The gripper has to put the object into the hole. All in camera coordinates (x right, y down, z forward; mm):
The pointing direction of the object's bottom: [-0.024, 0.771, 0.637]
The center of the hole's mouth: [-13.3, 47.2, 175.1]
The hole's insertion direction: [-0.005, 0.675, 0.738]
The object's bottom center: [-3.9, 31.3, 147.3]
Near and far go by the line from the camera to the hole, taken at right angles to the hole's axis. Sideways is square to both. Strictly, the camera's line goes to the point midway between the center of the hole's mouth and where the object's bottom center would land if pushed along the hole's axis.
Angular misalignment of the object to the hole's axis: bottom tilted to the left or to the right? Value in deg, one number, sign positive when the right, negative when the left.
-2
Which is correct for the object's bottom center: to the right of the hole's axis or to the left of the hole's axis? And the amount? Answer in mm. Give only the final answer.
8.5 mm right
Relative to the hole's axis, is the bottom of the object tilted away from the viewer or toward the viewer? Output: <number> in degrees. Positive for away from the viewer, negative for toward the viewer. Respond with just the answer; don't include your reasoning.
-8
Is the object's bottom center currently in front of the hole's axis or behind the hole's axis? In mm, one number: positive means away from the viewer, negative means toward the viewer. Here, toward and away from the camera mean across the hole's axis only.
-7.9
